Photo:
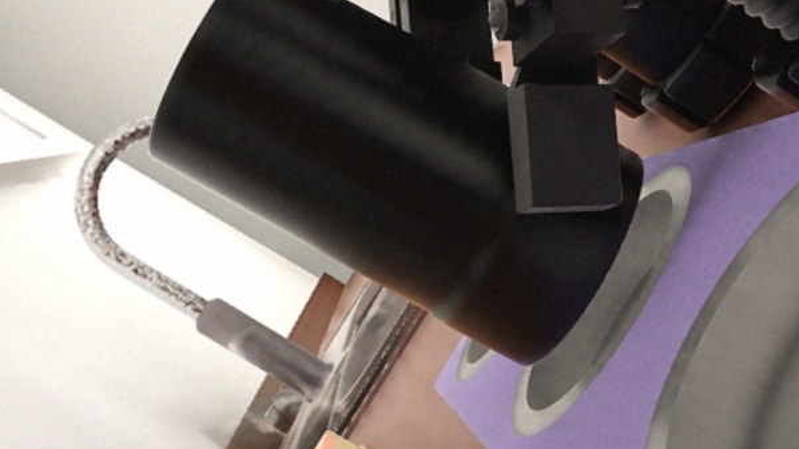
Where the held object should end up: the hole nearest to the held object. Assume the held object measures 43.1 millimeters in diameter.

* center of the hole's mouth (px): (596, 298)
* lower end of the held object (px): (579, 259)
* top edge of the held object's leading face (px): (636, 154)
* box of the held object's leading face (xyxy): [518, 154, 645, 367]
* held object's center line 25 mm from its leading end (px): (457, 193)
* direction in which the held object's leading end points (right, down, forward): [0.87, 0.48, 0.11]
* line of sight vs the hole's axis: 76 degrees
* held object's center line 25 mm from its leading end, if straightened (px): (461, 186)
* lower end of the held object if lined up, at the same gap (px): (565, 278)
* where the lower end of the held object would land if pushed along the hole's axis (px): (610, 279)
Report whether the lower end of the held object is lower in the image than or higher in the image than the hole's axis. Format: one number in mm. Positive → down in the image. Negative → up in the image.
-4.3
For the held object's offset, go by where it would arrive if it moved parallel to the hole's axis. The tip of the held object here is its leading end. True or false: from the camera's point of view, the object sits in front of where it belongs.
True
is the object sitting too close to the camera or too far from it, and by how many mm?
too close to the camera, 1.5 mm
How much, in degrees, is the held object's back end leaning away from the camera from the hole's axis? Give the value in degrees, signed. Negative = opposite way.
-2
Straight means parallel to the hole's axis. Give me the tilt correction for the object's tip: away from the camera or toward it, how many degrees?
Toward the camera, 2°
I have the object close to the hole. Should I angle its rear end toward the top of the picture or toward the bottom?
Top
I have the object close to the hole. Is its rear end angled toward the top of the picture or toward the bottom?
Bottom
